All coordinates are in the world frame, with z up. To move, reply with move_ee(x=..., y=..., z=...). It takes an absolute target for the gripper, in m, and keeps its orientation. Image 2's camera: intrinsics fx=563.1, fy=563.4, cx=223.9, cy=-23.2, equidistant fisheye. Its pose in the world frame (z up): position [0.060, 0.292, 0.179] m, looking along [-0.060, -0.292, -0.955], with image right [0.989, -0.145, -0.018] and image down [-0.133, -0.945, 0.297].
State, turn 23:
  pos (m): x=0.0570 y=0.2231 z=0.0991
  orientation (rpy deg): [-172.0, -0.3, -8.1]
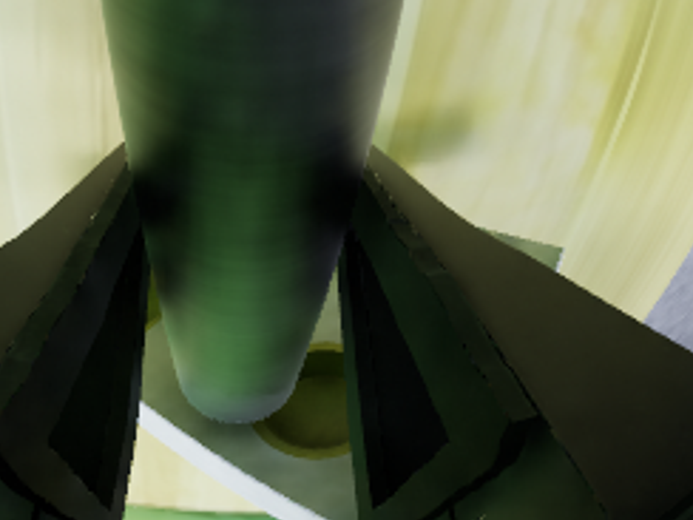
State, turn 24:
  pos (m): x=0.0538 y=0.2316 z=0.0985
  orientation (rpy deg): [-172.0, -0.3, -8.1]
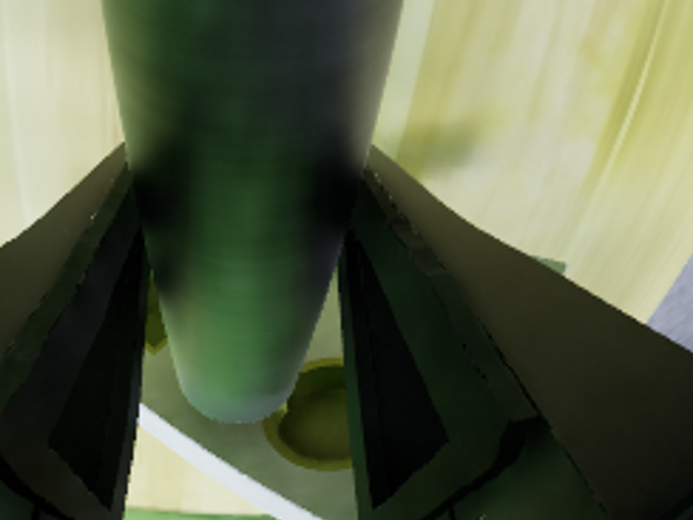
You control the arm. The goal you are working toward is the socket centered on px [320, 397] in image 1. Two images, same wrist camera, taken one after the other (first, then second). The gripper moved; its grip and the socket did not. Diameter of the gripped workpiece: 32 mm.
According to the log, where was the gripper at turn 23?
x=0.0570 y=0.2231 z=0.0991
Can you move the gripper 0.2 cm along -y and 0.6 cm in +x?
move_ee(x=0.0598, y=0.2296, z=0.0985)
